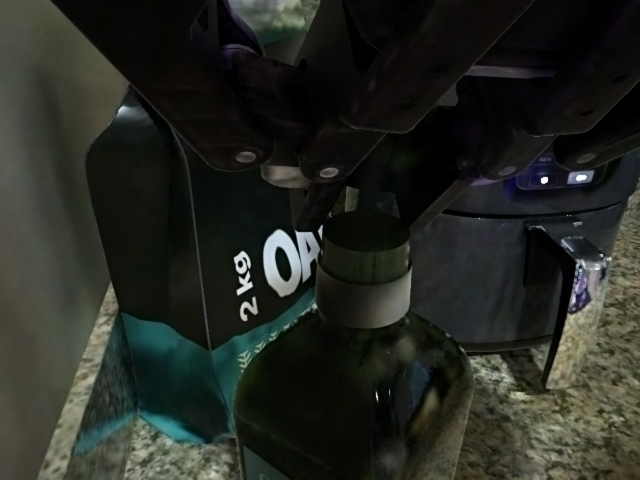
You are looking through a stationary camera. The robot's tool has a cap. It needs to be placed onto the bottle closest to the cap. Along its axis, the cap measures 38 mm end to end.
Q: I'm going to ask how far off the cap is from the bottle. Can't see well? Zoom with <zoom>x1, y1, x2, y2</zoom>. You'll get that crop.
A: <zoom>270, 110, 460, 300</zoom>
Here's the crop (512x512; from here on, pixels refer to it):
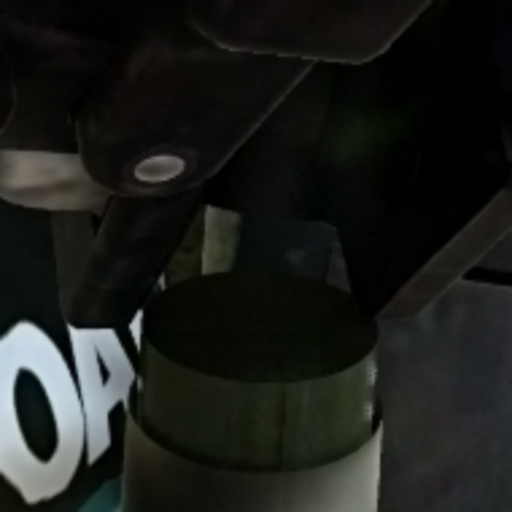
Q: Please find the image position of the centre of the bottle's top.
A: (259, 322)
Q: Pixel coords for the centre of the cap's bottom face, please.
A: (270, 162)
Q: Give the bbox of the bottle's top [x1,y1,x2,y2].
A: [142, 269, 379, 382]
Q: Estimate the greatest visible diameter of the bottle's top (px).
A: 237 px
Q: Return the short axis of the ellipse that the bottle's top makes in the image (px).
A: 113 px
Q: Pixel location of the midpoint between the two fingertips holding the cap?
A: (229, 253)
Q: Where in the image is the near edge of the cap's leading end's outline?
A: (267, 217)
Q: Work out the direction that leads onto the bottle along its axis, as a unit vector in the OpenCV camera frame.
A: [-0.01, 0.87, 0.50]
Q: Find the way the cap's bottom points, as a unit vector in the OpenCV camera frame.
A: [-0.09, 0.87, 0.49]
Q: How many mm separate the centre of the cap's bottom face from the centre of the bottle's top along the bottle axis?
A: 19.6 mm
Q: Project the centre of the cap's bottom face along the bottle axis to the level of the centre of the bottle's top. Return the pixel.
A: (260, 323)
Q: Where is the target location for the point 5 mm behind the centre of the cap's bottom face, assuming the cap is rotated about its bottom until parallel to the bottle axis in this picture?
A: (273, 118)
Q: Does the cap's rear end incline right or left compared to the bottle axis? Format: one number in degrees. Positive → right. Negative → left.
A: 4.8
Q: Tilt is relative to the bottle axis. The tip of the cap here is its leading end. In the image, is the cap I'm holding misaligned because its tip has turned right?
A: No
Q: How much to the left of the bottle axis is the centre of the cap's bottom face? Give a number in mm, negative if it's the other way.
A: -0.2
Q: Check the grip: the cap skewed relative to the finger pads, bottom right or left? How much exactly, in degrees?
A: Right, 0.1°
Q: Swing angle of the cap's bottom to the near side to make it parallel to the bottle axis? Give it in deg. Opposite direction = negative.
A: -1.2
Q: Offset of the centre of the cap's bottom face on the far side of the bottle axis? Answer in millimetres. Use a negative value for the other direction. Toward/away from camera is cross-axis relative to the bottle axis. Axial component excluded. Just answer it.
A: -0.2
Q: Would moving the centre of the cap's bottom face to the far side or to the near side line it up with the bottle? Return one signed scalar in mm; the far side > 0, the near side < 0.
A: 0.2
